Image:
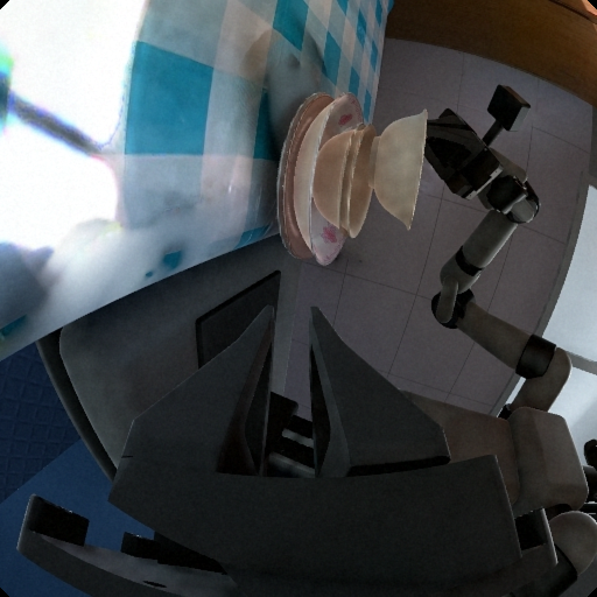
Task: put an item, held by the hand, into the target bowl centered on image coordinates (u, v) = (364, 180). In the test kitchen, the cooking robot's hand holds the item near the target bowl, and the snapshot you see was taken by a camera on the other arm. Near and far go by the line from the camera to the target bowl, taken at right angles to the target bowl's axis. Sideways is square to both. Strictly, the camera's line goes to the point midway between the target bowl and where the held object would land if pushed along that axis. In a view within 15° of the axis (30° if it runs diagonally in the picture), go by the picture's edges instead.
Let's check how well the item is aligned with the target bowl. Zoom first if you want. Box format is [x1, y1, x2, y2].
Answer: [250, 60, 510, 320]
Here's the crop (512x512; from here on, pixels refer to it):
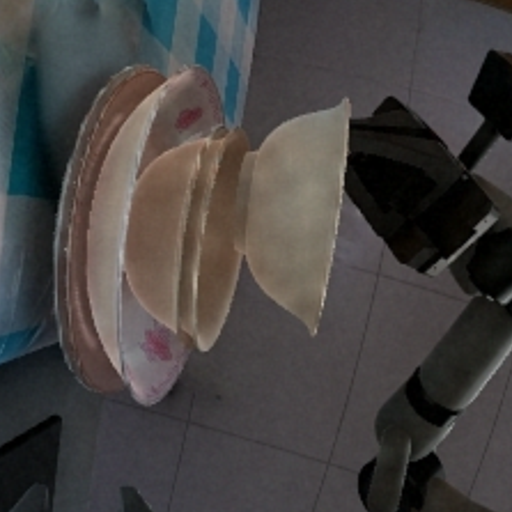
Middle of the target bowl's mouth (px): [226, 239]
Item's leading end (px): [242, 201]
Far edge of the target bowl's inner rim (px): [243, 239]
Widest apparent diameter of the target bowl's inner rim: 211 px
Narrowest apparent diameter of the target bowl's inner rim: 41 px
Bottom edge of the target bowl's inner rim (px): [208, 341]
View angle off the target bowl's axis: 79 degrees
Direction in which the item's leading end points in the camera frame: [-0.93, -0.23, 0.29]
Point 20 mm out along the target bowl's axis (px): [266, 247]
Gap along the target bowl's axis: 6.2 mm
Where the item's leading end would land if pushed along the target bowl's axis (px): [229, 199]
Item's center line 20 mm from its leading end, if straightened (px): [283, 209]
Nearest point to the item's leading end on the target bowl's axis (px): [238, 241]
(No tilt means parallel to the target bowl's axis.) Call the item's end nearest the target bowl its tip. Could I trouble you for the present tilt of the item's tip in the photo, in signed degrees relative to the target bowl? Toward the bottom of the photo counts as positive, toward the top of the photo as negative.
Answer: +2°
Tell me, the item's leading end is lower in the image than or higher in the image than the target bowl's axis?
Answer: Higher
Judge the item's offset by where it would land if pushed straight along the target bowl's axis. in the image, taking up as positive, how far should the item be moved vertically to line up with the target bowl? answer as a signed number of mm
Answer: -19.9 mm
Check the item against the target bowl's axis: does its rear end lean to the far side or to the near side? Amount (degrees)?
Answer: 3 degrees to the far side
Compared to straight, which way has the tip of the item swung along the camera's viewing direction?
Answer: Toward the camera
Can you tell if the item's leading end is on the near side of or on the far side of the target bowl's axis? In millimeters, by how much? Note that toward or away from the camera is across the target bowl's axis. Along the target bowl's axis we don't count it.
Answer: Unclear from this view: somewhere between 13.0 mm to the near side and 13.0 mm to the far side. I'd look again from closer, or from another side.
